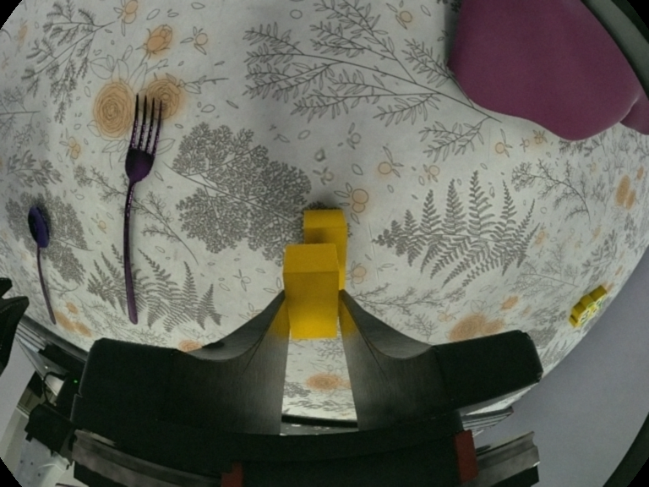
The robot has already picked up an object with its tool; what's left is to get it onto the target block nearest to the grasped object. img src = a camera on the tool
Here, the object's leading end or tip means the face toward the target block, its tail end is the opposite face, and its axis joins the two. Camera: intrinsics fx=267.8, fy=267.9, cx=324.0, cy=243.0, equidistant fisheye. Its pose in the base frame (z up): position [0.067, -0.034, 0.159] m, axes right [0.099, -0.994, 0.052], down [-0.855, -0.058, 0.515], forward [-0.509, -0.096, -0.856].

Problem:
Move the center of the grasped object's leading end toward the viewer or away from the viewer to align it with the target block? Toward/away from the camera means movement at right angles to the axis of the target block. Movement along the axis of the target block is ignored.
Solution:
toward
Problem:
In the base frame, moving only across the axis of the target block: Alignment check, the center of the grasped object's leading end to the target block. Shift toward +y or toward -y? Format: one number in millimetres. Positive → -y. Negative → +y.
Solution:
8.4
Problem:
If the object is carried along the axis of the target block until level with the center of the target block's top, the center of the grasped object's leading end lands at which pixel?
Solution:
(311,268)
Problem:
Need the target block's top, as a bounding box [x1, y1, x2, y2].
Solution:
[303, 226, 348, 294]
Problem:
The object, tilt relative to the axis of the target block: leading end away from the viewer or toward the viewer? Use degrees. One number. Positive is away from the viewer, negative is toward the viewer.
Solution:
-1
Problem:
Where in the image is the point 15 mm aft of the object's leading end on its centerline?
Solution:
(312,297)
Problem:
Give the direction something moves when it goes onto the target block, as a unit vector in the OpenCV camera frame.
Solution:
[-0.05, -0.52, 0.86]
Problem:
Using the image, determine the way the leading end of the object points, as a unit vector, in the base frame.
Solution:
[0.02, 0.00, -1.00]
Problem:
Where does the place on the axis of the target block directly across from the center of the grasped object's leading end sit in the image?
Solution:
(327,274)
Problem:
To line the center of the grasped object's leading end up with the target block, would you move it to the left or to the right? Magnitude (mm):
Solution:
8.9 mm right
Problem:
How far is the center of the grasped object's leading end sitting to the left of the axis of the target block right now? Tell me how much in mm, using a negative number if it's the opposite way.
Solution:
8.9
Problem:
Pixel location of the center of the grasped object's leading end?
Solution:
(312,279)
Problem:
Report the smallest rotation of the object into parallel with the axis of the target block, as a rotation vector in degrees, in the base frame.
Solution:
[0, 1, 0]
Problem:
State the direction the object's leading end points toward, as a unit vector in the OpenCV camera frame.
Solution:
[-0.05, -0.53, 0.84]
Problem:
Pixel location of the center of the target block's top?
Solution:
(325,263)
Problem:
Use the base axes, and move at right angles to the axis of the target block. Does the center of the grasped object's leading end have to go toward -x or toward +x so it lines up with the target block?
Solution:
+x
